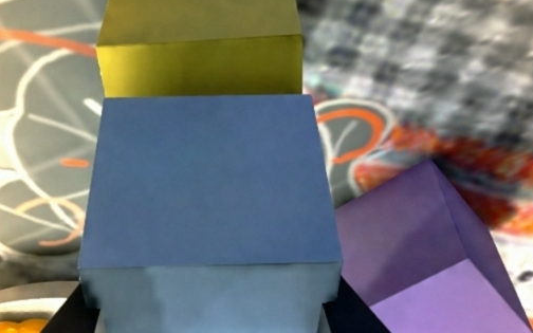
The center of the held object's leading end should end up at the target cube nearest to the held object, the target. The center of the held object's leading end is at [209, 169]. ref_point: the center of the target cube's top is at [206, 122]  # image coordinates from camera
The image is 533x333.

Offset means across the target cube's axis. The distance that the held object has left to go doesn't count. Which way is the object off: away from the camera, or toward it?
away
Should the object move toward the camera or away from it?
toward
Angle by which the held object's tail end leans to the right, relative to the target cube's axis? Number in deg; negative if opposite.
+1
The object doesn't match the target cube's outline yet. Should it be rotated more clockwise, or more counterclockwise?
It should be rotated more counterclockwise.
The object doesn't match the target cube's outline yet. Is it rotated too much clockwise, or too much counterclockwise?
It's rotated too much clockwise.
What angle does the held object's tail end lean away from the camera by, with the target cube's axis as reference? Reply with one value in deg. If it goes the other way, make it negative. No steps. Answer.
+6
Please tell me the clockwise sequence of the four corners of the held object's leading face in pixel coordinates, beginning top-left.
[103, 96], [312, 93], [297, 228], [123, 233]
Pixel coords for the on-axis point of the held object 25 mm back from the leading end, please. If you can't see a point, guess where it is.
[210, 231]
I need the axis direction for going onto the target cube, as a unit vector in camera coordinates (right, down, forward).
[-0.03, -0.59, 0.81]
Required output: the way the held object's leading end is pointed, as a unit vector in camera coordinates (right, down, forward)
[-0.04, -0.67, 0.74]
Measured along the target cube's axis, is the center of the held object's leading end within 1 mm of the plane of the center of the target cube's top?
no
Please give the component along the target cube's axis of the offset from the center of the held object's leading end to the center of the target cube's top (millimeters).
12.0 mm
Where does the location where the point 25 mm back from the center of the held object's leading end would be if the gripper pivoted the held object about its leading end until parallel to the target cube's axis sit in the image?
[209, 225]
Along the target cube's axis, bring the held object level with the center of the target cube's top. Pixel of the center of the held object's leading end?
[209, 145]
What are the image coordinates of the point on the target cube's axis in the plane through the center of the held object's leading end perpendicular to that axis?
[206, 145]
